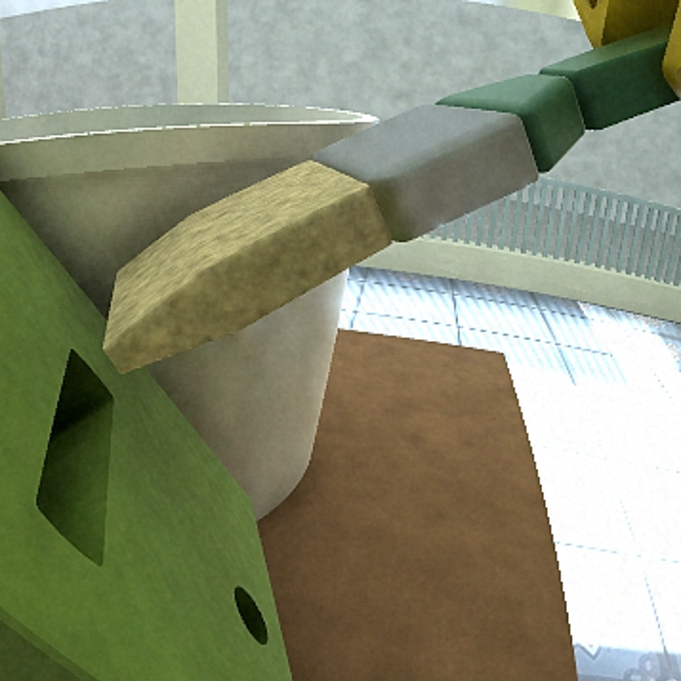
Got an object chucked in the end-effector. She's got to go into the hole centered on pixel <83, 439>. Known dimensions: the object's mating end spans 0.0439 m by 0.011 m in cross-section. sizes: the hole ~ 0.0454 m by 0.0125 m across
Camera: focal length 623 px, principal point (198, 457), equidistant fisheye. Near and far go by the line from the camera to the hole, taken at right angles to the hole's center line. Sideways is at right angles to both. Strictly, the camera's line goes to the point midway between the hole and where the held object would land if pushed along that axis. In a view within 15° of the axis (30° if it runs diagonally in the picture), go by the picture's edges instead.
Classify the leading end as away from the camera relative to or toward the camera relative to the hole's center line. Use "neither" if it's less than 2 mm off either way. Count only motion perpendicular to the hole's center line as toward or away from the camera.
away

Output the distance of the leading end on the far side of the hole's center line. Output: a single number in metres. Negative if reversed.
0.024

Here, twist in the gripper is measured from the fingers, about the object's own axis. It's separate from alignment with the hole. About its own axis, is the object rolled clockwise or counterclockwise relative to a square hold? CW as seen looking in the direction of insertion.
clockwise

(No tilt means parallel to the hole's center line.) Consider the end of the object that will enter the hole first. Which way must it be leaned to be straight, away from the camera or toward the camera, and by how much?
Away from the camera, 2°

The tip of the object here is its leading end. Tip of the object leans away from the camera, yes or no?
No

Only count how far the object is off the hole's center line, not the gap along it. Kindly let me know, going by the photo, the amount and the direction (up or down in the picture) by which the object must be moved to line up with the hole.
Down, 14 mm

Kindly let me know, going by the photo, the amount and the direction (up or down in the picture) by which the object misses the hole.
Up, 14 mm

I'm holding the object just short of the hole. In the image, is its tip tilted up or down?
Up

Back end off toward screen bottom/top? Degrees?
Toward screen bottom, 5°

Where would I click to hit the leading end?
(117, 314)

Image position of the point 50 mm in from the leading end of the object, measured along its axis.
(368, 184)

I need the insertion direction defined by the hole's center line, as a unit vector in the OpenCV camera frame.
[-0.83, 0.49, 0.26]

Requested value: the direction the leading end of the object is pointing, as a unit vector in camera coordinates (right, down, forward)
[-0.88, 0.44, 0.21]

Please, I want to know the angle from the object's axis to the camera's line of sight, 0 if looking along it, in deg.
78°

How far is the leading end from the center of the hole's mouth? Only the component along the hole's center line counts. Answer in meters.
0.009 m

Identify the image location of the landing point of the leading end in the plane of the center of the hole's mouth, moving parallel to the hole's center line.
(79, 341)

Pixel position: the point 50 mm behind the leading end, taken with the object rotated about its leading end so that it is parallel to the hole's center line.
(357, 163)
